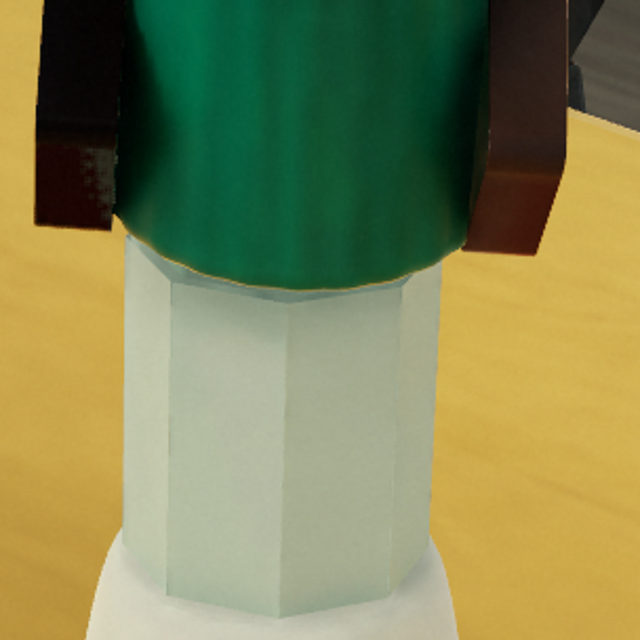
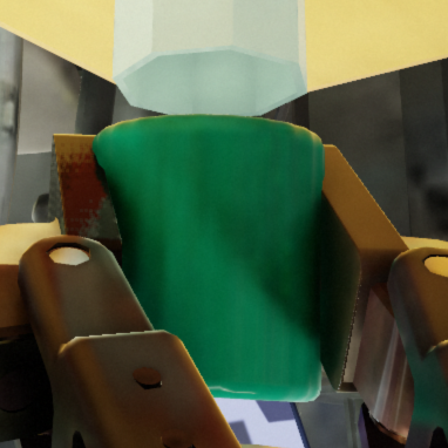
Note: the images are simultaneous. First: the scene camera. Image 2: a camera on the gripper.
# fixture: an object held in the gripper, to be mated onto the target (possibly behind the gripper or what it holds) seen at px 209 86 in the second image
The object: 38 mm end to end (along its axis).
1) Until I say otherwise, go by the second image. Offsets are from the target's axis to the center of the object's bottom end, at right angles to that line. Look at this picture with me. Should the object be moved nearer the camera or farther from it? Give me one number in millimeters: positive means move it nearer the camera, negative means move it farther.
+5.6 mm
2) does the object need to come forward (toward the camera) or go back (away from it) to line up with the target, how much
forward, 5.6 mm
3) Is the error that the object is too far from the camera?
Yes
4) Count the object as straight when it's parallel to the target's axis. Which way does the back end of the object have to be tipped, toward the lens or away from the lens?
Toward the lens
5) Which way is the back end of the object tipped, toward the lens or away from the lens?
Away from the lens
